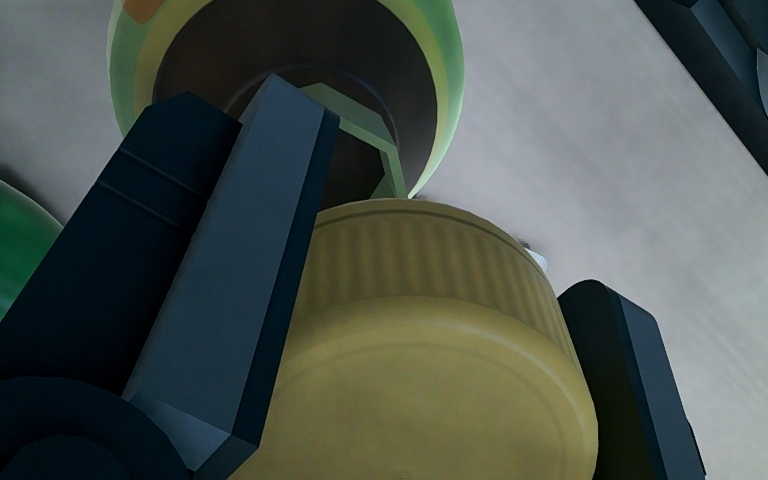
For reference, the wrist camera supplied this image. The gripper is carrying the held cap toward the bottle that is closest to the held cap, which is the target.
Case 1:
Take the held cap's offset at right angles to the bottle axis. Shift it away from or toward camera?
Away
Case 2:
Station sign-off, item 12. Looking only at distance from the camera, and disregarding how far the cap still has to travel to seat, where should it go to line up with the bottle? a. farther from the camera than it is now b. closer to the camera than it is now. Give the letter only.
a
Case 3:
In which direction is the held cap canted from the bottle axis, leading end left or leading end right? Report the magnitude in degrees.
6° right
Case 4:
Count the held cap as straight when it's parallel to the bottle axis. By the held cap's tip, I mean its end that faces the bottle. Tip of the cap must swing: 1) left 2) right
1
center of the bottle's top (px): (318, 204)
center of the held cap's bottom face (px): (388, 347)
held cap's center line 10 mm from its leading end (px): (396, 420)
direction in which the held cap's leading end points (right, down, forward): [-0.06, -0.47, 0.88]
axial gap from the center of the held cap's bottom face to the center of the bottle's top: 38 mm
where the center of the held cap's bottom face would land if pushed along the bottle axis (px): (340, 184)
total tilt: 6°
